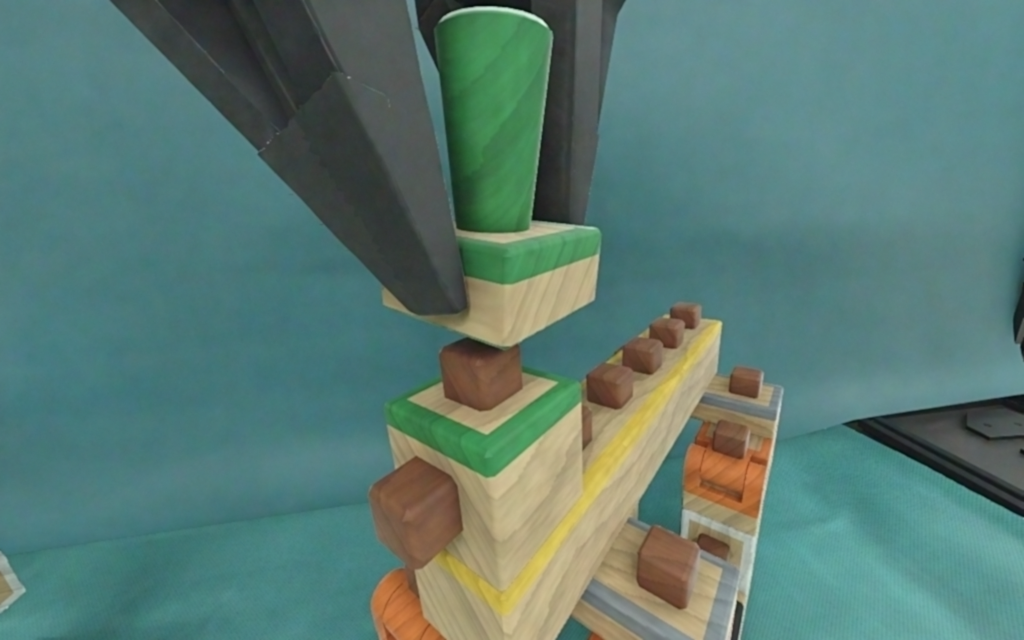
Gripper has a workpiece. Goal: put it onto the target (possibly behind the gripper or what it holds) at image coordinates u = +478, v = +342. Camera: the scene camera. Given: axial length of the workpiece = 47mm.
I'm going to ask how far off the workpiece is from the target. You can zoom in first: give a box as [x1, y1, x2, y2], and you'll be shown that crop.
[290, 0, 720, 430]
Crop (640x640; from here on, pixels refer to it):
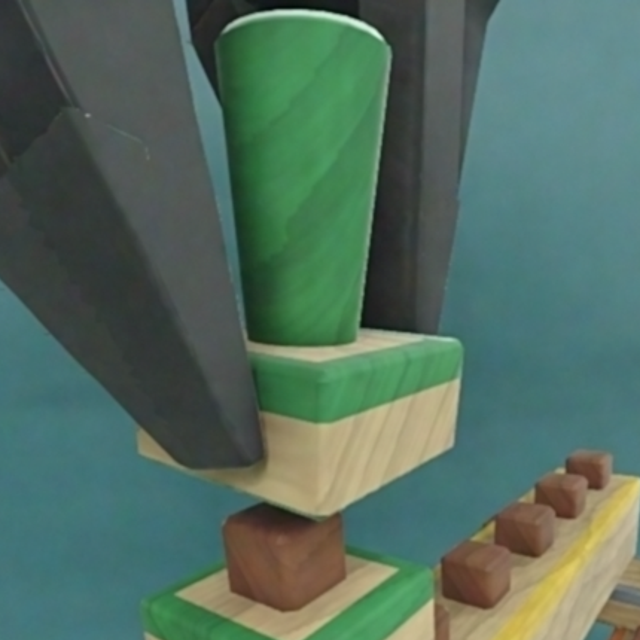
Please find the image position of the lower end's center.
[301, 455]
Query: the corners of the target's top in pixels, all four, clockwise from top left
[217, 517], [279, 490], [344, 504], [282, 535]
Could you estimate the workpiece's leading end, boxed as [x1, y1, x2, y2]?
[134, 412, 455, 527]
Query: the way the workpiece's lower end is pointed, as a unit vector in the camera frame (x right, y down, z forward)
[-0.02, 0.93, 0.37]
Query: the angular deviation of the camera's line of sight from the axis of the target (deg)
70 degrees
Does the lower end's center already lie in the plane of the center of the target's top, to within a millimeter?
No
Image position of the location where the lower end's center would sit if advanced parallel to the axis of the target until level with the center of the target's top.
[306, 506]
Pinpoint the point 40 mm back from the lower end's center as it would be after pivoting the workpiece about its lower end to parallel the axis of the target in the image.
[272, 126]
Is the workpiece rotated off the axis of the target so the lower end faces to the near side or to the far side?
Far side
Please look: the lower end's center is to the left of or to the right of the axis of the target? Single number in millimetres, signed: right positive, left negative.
3.6
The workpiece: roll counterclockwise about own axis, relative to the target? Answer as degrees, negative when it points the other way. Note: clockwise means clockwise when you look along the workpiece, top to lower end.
2
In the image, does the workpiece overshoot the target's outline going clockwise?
No.
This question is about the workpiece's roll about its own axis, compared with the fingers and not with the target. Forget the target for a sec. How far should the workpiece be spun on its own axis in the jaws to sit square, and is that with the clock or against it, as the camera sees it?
2 degrees with the clock
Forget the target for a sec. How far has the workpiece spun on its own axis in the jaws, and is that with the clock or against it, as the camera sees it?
2 degrees against the clock
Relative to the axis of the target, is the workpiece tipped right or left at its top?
Right
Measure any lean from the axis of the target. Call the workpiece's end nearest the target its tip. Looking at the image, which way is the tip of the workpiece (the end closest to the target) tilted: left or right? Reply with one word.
left
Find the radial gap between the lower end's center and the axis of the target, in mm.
3.6 mm
